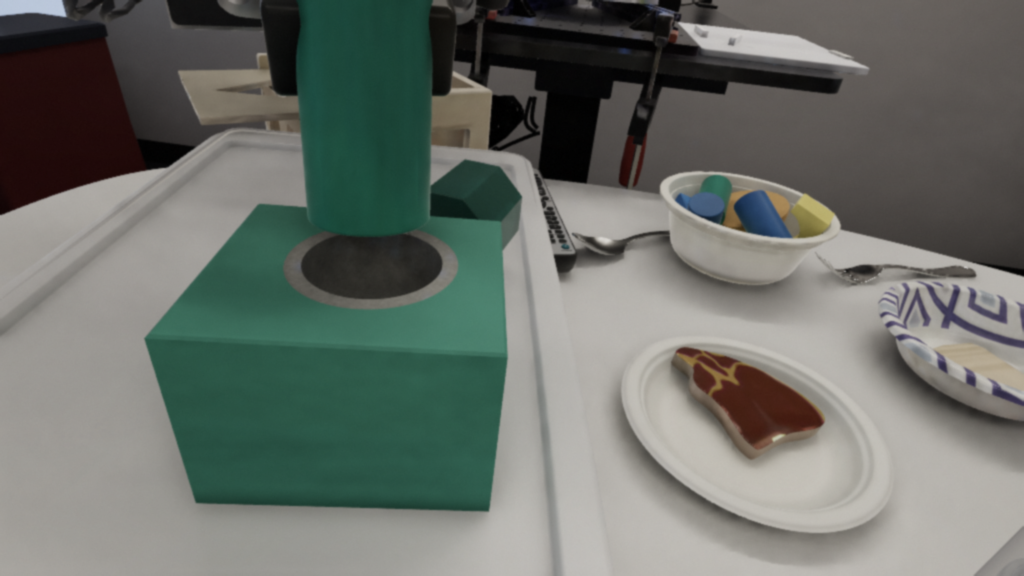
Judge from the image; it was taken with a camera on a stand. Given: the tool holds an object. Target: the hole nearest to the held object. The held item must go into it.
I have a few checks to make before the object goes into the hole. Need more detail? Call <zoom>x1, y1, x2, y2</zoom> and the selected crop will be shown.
<zoom>90, 0, 600, 510</zoom>
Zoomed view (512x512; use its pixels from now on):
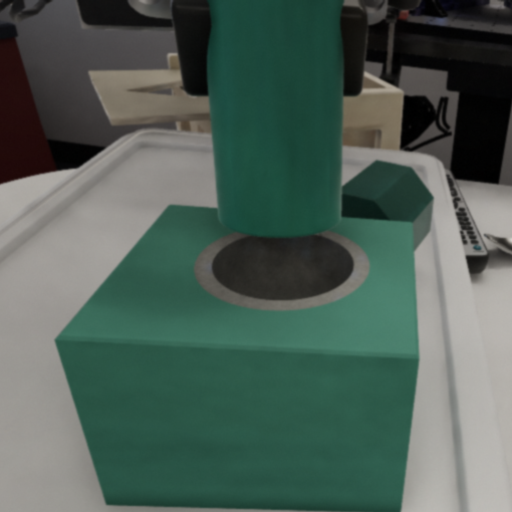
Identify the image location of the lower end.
[281, 218]
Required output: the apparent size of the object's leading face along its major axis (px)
122
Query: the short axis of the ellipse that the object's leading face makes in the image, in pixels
38
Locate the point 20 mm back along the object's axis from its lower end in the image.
[278, 135]
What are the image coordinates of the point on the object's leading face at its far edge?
[280, 200]
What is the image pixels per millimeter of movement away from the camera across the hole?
2.0
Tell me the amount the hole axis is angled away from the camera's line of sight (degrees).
60
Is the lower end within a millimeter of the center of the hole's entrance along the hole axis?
no
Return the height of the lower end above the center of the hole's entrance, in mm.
10.8
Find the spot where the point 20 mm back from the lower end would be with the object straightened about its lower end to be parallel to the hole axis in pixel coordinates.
[278, 138]
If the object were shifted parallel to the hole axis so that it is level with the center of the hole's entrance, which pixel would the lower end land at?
[282, 256]
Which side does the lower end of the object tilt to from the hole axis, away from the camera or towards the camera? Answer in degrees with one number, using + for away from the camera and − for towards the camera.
-7
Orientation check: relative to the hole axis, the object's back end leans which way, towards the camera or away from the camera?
away
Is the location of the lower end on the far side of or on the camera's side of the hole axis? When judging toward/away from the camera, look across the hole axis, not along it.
far side
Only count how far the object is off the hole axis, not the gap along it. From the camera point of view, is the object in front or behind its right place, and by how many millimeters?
Behind, 3.2 mm
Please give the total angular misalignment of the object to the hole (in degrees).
7
